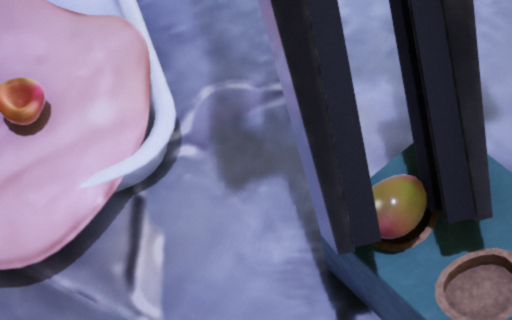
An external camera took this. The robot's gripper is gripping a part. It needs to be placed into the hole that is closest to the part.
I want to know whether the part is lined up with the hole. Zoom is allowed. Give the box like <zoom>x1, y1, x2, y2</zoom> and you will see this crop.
<zoom>340, 140, 490, 290</zoom>
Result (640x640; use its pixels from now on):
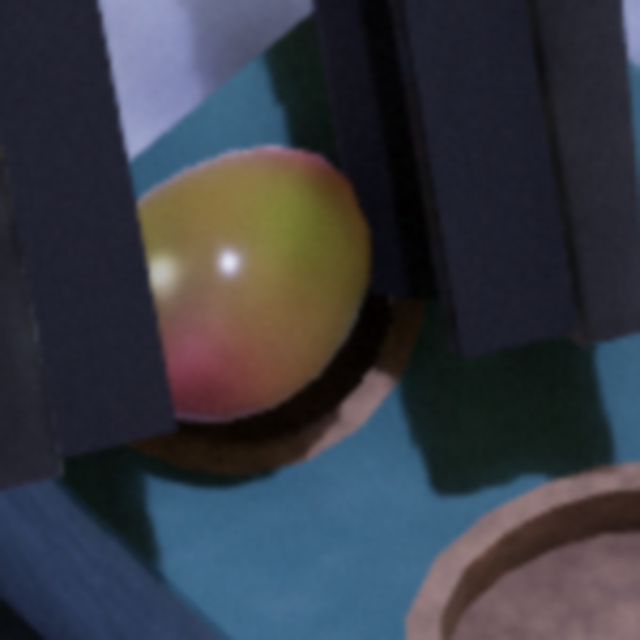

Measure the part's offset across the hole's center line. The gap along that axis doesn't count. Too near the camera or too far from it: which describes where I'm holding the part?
Too near the camera.

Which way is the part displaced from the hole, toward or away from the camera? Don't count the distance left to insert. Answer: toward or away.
toward

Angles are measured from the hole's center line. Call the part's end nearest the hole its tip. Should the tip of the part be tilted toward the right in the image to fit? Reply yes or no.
no

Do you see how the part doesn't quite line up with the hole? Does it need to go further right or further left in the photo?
It needs to go further right.

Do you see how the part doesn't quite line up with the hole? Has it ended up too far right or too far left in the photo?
It's ended up too far left.

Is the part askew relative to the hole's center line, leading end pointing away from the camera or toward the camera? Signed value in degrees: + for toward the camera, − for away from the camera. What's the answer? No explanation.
-6

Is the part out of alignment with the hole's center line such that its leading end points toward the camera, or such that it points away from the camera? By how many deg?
away, 6°

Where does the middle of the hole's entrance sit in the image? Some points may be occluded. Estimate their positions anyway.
(247, 311)

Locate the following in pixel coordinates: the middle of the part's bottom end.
(233, 294)

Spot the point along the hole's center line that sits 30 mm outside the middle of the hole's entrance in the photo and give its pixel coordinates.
(230, 66)

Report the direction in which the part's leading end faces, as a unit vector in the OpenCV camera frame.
[0.29, 0.46, 0.84]

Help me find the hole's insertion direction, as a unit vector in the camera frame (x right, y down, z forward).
[0.15, 0.56, 0.81]

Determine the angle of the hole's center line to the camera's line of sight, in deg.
31°

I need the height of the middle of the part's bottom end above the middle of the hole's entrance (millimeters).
11 mm

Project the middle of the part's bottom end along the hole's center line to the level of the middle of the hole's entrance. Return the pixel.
(240, 378)

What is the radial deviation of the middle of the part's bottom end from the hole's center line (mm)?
5 mm
